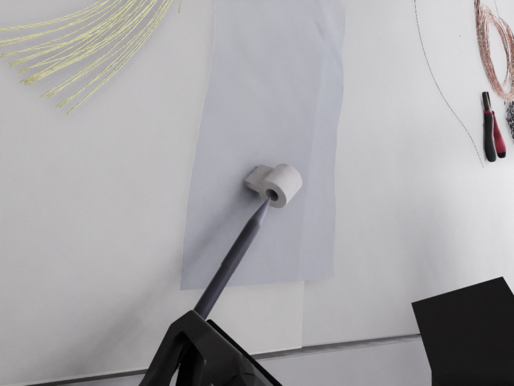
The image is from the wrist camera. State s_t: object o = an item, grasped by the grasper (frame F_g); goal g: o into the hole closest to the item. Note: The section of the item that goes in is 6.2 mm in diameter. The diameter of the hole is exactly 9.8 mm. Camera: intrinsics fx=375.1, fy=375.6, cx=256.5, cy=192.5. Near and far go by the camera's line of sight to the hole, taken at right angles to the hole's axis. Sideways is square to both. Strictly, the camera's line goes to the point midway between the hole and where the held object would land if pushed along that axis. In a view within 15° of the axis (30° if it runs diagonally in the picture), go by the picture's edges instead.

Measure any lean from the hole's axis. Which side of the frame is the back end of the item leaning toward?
Right

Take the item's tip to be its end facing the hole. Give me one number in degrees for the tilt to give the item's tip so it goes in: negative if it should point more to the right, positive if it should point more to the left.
-9°

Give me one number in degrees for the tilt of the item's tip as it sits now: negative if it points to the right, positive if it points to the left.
+9°
